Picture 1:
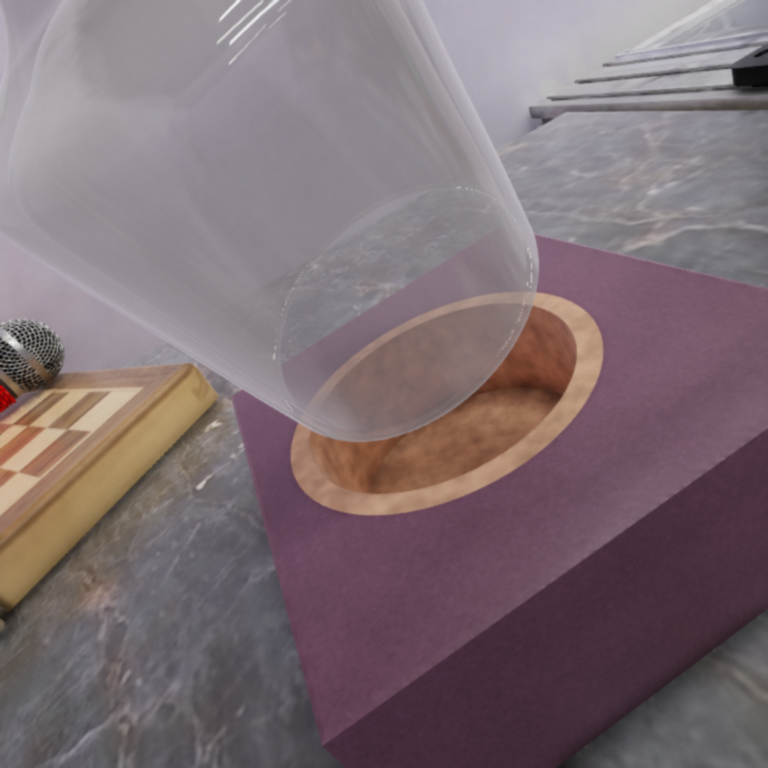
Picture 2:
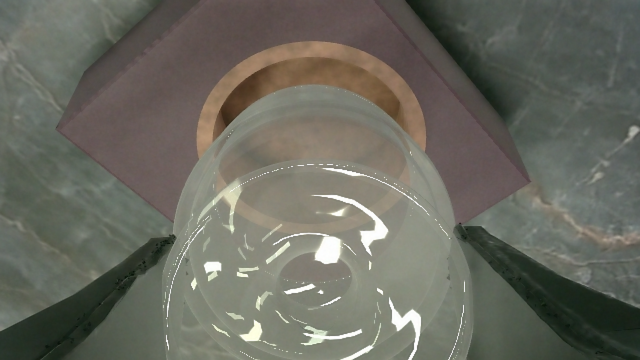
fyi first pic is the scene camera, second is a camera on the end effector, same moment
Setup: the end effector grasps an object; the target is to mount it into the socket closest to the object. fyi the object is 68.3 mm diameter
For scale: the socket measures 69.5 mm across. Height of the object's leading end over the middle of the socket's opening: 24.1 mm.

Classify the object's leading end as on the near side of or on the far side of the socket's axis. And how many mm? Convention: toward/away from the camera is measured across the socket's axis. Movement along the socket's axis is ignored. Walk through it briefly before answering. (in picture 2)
Picture 2: leading end at (313, 188), socket at (311, 146)
Picture 1: leading end at (391, 302), socket at (433, 384)
Let g be the gap along the axis, d the offset away from picture 2's camera, and s the offset to the right in picture 2
s ≈ 0.1 mm
In picture 2 it looks 13.7 mm out along the axis: 0.54 g + 0.84 d = 13.7
In picture 1 it looks 20.9 mm out along the axis: 0.85 g + 0.46 d + 0.24 s = 20.9
Solving: g = 24.1 mm, d = 0.8 mm
So: Far side, 0.8 mm

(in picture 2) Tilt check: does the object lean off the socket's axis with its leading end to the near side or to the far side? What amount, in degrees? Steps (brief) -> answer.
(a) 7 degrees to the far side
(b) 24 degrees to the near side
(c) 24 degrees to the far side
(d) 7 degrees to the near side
If it were straight, the object would be seen about 36° from end-on
It's seen about 12° from end-on
Its tail end leans 36 - 12 = 24° to the near side, so its leading end points to the far side
So: c
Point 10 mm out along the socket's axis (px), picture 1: (416, 353)
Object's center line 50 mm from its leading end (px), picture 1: (237, 134)
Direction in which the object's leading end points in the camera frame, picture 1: [0.51, 0.43, 0.75]
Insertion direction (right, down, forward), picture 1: [0.44, 0.76, 0.49]
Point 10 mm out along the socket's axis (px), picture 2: (312, 162)
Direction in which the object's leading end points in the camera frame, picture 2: [-0.01, -0.19, 0.98]
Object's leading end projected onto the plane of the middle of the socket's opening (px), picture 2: (312, 148)
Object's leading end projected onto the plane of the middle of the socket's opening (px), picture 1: (433, 383)

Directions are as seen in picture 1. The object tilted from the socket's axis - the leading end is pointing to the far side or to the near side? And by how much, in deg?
Far side, 22 degrees
